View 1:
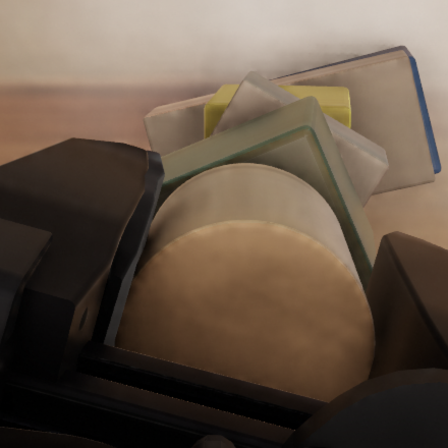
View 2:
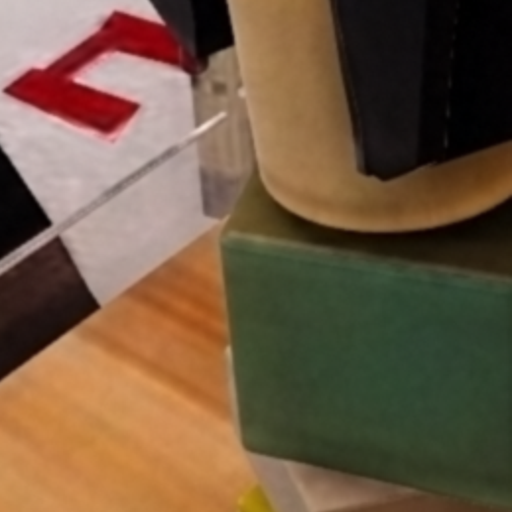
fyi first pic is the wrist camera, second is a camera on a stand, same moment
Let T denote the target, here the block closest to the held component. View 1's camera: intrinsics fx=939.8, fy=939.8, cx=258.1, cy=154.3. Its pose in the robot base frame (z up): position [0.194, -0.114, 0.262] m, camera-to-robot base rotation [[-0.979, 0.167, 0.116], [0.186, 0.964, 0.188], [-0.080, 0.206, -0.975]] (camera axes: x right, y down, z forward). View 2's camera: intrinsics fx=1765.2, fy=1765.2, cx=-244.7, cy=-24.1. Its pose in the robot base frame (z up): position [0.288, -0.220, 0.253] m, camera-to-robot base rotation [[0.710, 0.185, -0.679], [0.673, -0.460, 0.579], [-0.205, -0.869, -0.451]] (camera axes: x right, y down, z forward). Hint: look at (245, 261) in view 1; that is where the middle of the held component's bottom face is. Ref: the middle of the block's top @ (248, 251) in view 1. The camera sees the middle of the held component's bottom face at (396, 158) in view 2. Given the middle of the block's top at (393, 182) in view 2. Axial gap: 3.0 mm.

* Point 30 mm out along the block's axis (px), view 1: (224, 335)
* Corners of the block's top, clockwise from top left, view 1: (112, 204), (310, 123), (385, 299), (191, 371)
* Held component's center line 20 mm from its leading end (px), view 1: (245, 312)
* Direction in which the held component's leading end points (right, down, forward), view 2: [0.27, 0.88, 0.38]
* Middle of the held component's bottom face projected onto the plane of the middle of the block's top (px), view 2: (397, 181)
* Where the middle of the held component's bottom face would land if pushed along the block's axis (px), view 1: (247, 254)
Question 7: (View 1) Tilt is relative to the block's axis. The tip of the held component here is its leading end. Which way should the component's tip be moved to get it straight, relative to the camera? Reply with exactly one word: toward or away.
toward
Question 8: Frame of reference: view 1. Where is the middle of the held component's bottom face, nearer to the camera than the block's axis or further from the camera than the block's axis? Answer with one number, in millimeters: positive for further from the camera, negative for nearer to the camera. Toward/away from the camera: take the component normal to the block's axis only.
+0.4
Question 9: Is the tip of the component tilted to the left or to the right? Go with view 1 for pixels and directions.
The tip is tilted to the left.
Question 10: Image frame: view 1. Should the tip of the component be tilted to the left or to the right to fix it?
The tip should be tilted to the right.
